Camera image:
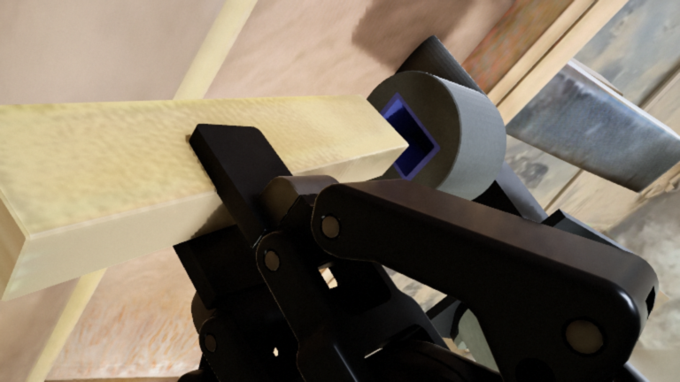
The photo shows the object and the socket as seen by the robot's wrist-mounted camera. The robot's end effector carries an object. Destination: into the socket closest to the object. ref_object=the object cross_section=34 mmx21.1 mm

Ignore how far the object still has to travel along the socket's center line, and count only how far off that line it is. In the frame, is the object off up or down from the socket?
down
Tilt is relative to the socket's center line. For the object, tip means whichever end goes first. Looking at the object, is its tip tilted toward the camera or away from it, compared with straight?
away
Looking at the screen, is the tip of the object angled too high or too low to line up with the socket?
Too high
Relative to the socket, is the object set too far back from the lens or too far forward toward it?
Too far forward toward the lens, 4.6 mm.
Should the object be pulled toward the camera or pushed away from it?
pushed
